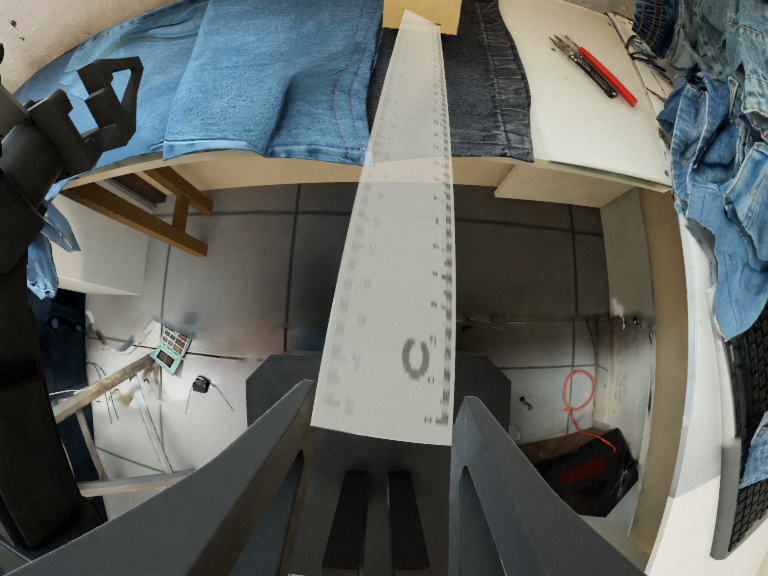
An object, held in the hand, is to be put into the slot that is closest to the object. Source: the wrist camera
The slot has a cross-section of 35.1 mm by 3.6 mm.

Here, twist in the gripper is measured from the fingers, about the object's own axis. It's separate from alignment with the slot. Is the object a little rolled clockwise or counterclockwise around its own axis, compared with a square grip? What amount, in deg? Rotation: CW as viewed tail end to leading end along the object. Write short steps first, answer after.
Across its leading end, its midline runs from [405, 9] to [438, 26]
Square in the fingers, that would run from [402, 16] to [441, 20]
So it's rolled about 24° clockwise
Answer: 24° clockwise
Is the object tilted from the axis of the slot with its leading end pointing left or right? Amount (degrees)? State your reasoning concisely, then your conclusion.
Leading end at [422, 18]
50 mm back along its center line: [421, 32]
If it were straight, that would be at [423, 26]
The difference has a component of 2.1 px left
At about 1.34 px/mm, that's 2.1 / 1.34 = 1.6 mm
Its tail end leans asin(1.6 / 50) = 2° that way, so its leading end points right
Answer: 2° right
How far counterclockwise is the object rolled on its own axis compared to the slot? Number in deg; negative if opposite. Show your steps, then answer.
Across its leading end, its midline runs from [405, 9] to [438, 26]
Matched to the slot, that would run from [402, 16] to [441, 20]
So it's rolled about 23° clockwise
Answer: -23
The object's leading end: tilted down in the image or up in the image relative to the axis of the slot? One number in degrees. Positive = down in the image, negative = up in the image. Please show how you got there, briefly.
Leading end at [422, 18]
50 mm back along its center line: [421, 32]
If it were straight, that would be at [423, 26]
The difference has a component of 5.5 px down in the image
At about 1.2 px/mm, that's 5.5 / 1.2 = 4.6 mm
Its tail end leans asin(4.6 / 50) = 5° that way, so its leading end points up in the image
Answer: -5
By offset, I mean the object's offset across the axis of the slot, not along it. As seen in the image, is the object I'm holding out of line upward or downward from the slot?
upward
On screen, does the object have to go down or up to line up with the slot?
Down
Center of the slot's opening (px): [421, 23]
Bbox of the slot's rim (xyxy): [401, 19, 441, 26]
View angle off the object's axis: 13°
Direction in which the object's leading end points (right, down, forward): [0.10, -0.86, 0.51]
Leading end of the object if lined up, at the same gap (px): [421, 24]
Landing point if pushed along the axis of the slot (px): [421, 17]
